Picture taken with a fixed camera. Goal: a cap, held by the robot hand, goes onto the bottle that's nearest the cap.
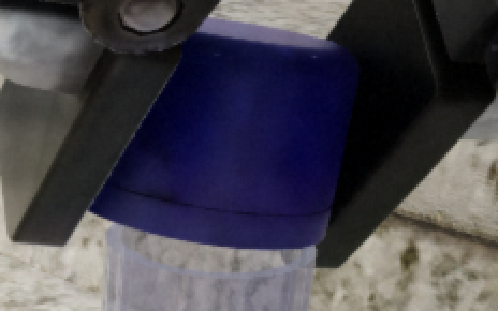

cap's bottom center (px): [195, 213]
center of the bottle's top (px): [209, 241]
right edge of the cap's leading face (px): [324, 235]
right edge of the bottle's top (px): [317, 249]
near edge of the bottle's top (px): [207, 277]
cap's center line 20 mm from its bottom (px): [228, 45]
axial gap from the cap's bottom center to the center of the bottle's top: 2.8 mm
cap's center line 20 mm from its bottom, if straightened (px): [210, 46]
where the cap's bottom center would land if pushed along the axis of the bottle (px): [193, 235]
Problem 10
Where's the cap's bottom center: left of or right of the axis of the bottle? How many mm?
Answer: left, 2.1 mm
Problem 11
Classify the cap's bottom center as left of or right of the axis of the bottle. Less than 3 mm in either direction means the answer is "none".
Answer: none
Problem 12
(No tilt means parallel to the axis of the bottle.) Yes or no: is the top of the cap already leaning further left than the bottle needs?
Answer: no
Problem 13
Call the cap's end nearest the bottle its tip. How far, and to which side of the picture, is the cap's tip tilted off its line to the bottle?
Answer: 6° to the left
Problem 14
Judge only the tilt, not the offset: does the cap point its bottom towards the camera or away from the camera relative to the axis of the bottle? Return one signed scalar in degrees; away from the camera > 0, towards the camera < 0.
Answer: -5
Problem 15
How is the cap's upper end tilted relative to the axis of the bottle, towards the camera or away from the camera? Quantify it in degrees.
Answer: away, 5°
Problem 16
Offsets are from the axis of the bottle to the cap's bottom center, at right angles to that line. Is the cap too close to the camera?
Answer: No.
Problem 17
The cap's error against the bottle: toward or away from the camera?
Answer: Away
